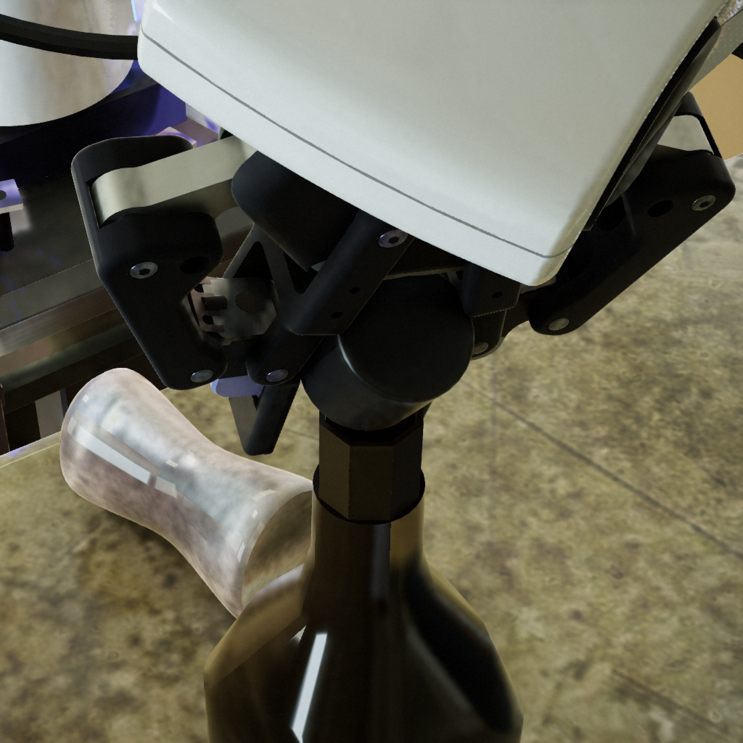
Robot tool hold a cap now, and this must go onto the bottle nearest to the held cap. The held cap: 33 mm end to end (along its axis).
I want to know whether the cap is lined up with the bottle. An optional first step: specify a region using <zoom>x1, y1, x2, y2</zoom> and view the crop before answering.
<zoom>220, 180, 520, 480</zoom>
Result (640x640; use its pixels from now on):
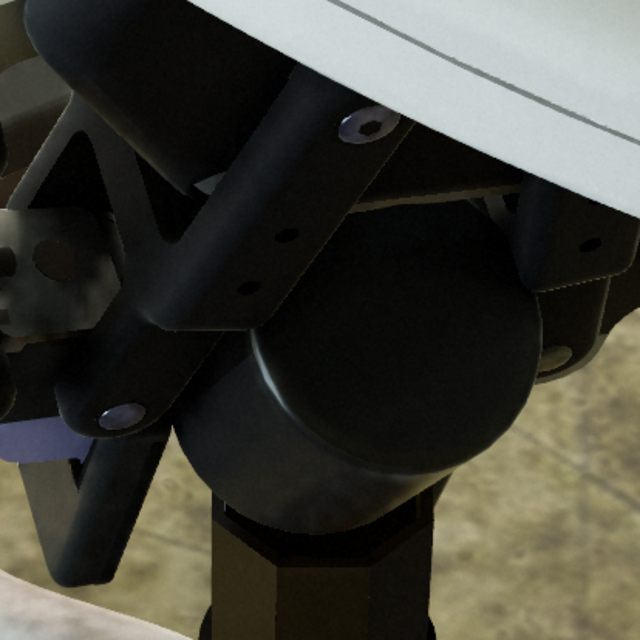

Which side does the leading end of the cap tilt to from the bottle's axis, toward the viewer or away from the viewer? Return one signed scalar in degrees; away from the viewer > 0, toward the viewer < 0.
31

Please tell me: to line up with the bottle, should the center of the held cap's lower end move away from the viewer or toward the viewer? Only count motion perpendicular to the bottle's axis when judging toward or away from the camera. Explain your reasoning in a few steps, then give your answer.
Leading end at [301, 395], bottle at [322, 486]
Gap along the axis ≈ 10.8 mm
Pushed straight on, it lands at [300, 466]
Its miss has a component of 19.2 px away from the viewer
Scale that way ≈ 6.57 px/mm
Offset = 19.2 / 6.57 = 2.9 mm
So: toward

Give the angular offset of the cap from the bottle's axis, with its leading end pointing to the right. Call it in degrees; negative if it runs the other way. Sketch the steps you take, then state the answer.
Leading end at [301, 395]
30 mm back along its center line: [391, 326]
If it were straight, that would be at [307, 182]
The difference has a component of 87.7 px to the right
At about 9.98 px/mm, that's 87.7 / 9.98 = 8.8 mm
Its top leans asin(8.8 / 30) = 17° that way, so its leading end points to the left
So: -17

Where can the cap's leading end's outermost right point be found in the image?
[438, 409]

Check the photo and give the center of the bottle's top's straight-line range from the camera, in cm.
41.4 cm

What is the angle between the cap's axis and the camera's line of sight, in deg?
22

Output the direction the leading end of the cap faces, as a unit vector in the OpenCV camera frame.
[-0.30, 0.23, 0.93]

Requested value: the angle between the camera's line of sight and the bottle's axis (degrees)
45

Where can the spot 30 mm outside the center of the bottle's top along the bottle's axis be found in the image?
[329, 281]
